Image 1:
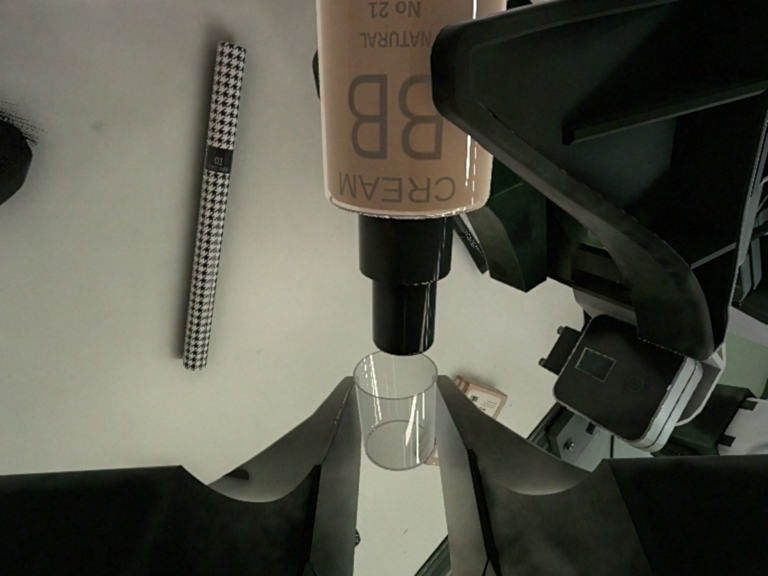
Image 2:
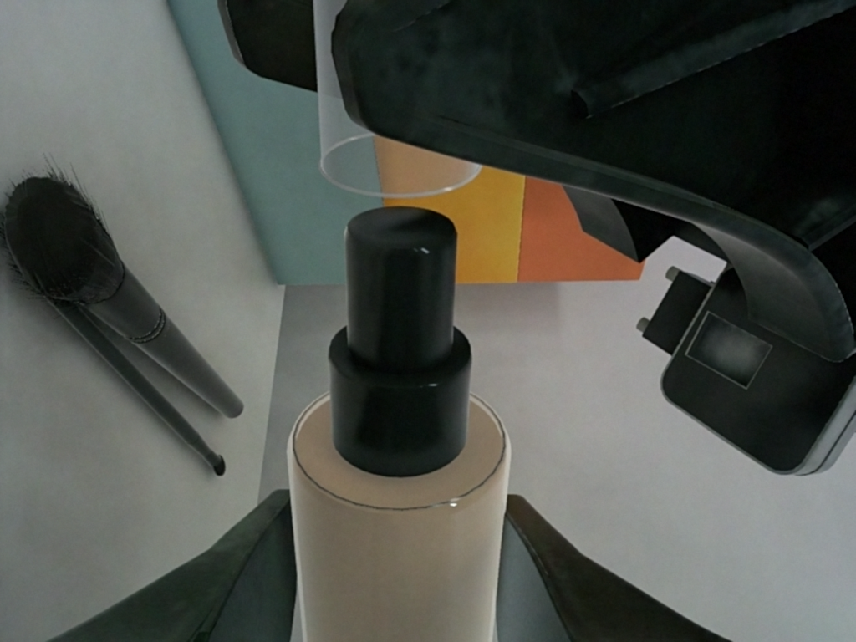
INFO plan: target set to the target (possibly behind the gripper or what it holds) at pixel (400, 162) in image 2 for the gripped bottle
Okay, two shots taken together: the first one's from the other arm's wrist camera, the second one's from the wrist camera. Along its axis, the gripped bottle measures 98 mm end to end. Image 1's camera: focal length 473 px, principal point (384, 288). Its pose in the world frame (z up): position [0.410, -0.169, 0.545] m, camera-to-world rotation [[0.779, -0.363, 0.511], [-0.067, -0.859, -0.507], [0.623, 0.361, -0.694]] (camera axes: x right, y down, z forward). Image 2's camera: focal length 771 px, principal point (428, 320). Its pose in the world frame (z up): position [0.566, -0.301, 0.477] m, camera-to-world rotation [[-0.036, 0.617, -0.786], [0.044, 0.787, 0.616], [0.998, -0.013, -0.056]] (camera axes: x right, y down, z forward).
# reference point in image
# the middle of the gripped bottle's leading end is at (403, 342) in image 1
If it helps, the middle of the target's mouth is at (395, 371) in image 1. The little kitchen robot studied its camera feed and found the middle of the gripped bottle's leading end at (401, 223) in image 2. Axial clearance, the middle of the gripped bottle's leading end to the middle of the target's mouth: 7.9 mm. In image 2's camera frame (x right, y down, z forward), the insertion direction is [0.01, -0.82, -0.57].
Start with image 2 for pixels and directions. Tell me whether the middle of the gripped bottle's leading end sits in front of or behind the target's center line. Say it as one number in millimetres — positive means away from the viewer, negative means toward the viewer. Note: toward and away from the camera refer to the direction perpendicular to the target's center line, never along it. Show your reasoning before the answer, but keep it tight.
Image 2: leading end at (401, 223), target at (400, 162)
Image 1: leading end at (403, 342), target at (395, 371)
Let g be the gap along the axis, d the offset away from image 2's camera, and s the offset to the right in image 2
s ≈ 0.0 mm
In image 2 it looks 8.4 mm out along the axis: 0.92 g - 0.39 d = 8.4
In image 1 it looks 2.4 mm across the axis (right is positive): -0.83 d + 0.56 s = 2.4
Solving: g = 7.9 mm, d = -2.9 mm
So: -2.9
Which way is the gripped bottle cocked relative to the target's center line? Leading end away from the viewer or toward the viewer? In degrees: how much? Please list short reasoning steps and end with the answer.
Leading end at (401, 223)
50 mm back along its center line: (399, 489)
If it were straight, that would be at (404, 473)
The difference has a component of 16.7 px toward the viewer
At about 4.19 px/mm, that's 16.7 / 4.19 = 4.0 mm
Its tail end leans asin(4.0 / 50) = 5° that way, so its leading end points away from the viewer
So: away, 5°
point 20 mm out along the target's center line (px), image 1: (392, 305)
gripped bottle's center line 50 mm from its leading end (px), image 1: (407, 144)
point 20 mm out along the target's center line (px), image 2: (402, 284)
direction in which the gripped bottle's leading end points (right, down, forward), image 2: [0.02, -0.86, -0.50]
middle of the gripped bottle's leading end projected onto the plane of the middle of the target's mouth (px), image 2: (400, 171)
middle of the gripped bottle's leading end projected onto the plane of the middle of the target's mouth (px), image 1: (404, 367)
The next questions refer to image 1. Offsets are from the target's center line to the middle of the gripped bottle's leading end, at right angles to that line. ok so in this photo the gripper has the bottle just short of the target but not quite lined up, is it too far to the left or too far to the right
too far to the right
